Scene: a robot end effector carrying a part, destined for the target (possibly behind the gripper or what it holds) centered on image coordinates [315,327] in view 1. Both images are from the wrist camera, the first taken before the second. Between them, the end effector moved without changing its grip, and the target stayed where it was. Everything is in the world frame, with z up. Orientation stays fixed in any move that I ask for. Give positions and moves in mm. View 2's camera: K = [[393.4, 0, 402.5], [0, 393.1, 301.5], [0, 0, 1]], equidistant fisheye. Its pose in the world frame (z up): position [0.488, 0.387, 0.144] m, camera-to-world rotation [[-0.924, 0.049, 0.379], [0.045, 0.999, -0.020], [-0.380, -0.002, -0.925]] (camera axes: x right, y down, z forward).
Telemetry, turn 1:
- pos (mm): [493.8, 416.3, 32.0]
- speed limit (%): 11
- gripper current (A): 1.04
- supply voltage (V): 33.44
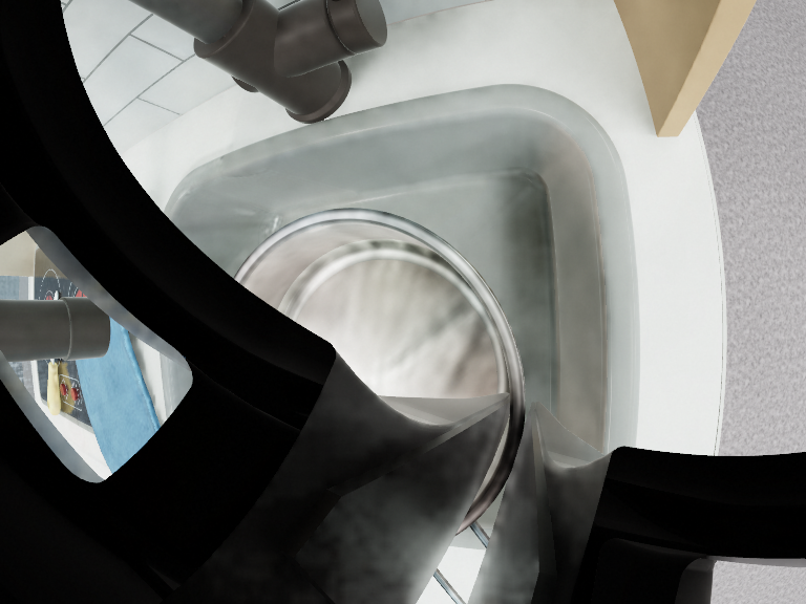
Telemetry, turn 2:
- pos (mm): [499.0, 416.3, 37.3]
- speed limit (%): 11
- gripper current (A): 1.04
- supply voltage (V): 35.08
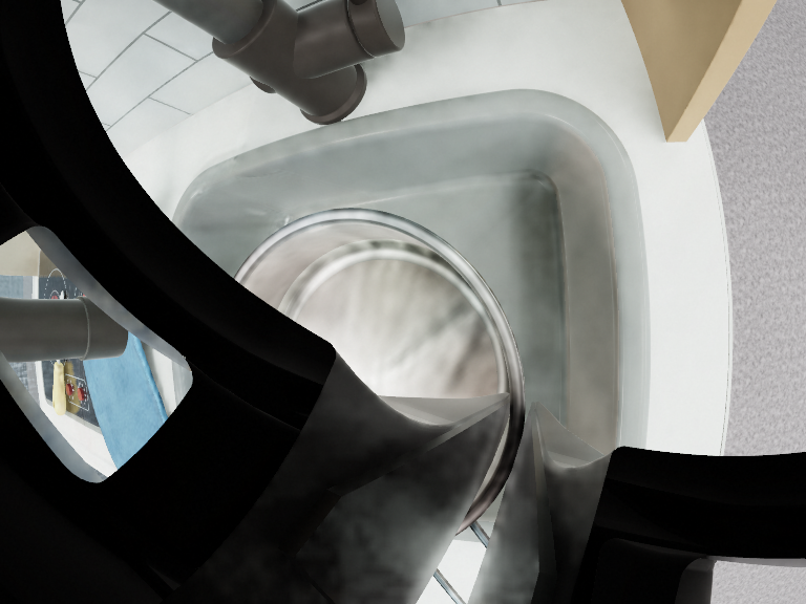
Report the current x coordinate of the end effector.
499.0 mm
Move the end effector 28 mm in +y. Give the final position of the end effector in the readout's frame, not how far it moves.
[499.0, 444.3, 37.3]
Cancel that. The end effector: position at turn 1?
[493.8, 416.3, 32.0]
